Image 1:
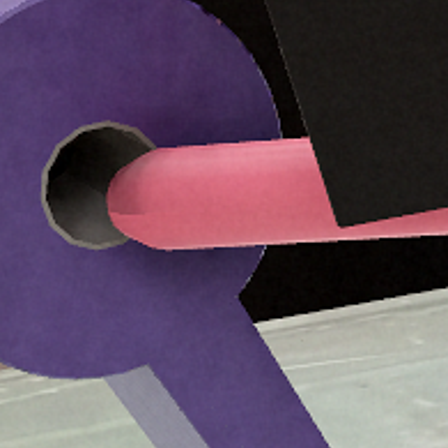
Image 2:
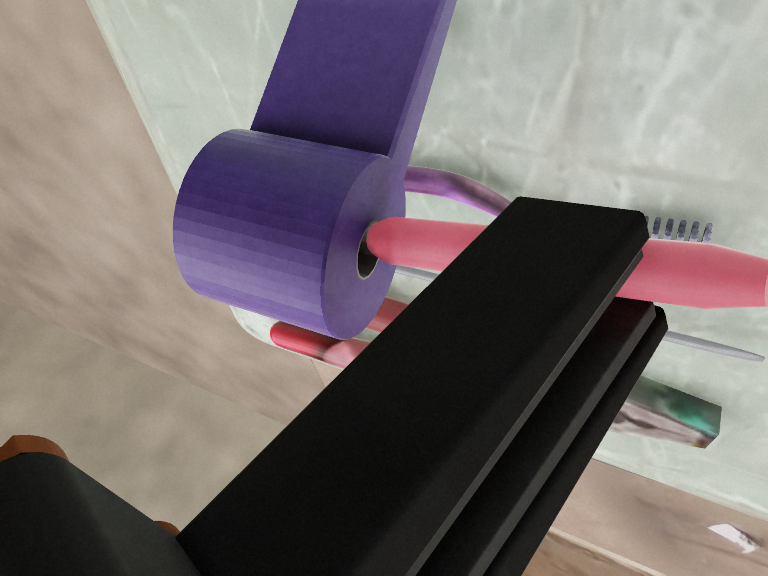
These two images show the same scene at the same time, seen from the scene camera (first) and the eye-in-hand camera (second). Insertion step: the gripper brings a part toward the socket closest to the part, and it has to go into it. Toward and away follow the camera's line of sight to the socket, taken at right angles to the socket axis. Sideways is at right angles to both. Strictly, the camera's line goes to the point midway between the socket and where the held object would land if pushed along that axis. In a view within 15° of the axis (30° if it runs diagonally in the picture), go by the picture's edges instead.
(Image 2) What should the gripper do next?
Swing the part's back end 4.1° down in the image and 23.3° away from the camera, pivoting on its leading end. Move the part 2.8 mm down in the image and 0.7 mm away from the camera. Then push it straight in.
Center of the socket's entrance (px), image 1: (103, 185)
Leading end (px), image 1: (132, 201)
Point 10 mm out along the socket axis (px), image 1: (143, 208)
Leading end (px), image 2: (377, 238)
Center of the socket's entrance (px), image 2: (369, 250)
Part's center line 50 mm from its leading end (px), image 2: (604, 268)
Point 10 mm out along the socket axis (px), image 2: (412, 261)
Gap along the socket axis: 1.4 mm
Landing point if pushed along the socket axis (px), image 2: (371, 237)
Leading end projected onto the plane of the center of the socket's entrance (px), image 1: (126, 197)

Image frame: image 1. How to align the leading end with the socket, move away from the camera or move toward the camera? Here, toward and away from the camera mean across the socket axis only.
Toward

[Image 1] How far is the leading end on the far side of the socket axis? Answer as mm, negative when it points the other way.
2.9
